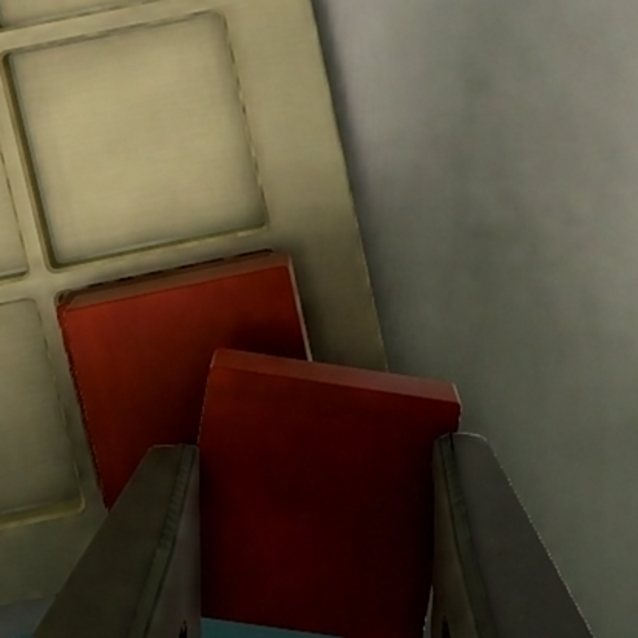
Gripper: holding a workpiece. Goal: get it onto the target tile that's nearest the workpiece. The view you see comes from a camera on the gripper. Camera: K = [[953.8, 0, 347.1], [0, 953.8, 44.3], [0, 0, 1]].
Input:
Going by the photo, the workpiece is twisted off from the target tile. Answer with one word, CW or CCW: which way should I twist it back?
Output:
CCW
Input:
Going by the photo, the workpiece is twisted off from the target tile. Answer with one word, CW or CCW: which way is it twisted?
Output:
CW
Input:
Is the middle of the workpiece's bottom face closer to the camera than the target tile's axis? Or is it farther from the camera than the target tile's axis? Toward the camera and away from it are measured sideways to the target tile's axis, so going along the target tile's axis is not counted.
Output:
Farther
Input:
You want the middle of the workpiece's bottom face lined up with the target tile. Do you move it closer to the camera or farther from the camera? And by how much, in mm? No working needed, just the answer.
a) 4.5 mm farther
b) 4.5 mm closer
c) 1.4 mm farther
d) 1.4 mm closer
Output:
b
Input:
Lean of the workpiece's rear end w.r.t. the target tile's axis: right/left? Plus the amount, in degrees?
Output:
0.6° left
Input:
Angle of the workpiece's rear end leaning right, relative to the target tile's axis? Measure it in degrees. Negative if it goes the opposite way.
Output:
-0.6
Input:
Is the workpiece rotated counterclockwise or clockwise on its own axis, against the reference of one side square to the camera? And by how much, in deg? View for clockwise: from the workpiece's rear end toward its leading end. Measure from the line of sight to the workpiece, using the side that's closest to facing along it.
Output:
8.3° clockwise
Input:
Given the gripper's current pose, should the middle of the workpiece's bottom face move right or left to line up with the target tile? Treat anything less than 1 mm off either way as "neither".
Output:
Left
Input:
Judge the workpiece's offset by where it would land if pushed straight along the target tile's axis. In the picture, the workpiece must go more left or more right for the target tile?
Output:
More left
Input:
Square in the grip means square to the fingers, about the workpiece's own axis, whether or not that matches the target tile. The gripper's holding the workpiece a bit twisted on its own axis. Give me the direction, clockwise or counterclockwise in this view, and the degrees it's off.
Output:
Clockwise, 9.0°
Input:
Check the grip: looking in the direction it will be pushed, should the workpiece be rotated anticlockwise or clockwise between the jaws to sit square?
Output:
It should be rotated anticlockwise between the jaws.
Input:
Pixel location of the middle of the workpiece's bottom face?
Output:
x=316, y=481
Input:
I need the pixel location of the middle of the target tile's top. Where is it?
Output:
x=198, y=397
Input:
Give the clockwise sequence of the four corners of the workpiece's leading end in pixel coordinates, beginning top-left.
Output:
x=215, y=345, x=455, y=382, x=416, y=615, x=178, y=581
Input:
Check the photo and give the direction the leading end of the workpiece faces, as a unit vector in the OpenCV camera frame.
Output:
[-0.02, -0.04, 1.00]
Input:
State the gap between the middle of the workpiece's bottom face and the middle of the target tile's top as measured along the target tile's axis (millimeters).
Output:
6.5
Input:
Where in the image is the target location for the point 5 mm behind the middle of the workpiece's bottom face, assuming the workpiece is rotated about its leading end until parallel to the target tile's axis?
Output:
x=316, y=508
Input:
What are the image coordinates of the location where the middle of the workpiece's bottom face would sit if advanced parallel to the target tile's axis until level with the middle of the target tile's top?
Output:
x=316, y=451
